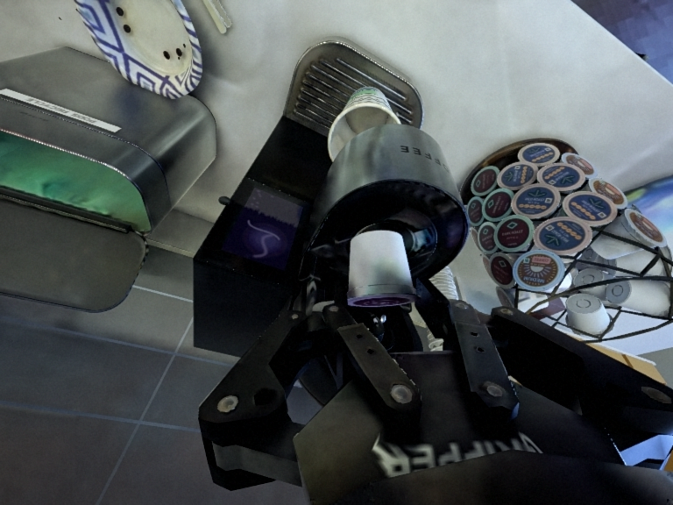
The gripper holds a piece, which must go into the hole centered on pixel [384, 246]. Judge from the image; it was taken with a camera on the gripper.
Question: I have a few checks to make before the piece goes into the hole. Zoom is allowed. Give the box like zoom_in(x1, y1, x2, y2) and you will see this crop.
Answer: zoom_in(290, 120, 550, 380)
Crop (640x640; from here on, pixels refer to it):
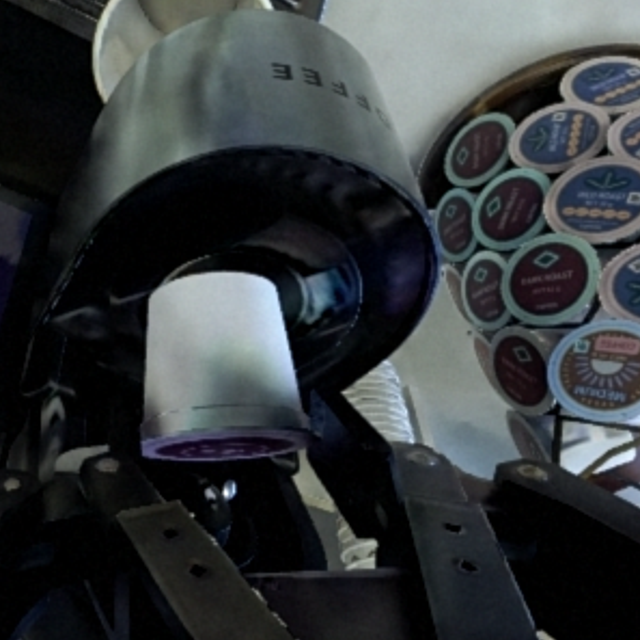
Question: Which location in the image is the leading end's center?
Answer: (211,296)
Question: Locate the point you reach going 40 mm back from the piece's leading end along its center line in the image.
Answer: (223,432)
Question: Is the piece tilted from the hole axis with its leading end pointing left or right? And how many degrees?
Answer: Left, 3°
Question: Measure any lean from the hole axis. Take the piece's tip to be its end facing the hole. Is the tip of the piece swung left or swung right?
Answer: It's swung left.
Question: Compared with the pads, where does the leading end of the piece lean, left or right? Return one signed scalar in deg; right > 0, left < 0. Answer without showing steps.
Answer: -1
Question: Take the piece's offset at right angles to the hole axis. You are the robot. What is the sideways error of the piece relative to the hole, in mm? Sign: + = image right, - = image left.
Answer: -6.1 mm
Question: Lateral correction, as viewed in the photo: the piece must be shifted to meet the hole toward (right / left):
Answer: Right
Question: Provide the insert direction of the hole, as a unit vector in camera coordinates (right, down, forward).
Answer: [0.09, -0.75, 0.66]
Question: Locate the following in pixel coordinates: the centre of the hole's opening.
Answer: (231,312)
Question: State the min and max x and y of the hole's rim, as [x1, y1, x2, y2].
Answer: [152, 253, 313, 361]
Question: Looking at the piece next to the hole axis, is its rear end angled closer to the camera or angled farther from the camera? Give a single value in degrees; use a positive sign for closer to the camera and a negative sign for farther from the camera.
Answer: -22
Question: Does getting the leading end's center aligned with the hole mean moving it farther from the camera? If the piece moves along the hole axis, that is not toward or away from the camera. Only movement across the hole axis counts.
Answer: Yes
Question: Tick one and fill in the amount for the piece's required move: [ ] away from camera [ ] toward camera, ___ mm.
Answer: Away from camera, 27.0 mm
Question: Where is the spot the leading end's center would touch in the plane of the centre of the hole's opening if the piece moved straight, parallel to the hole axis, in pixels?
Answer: (210,254)
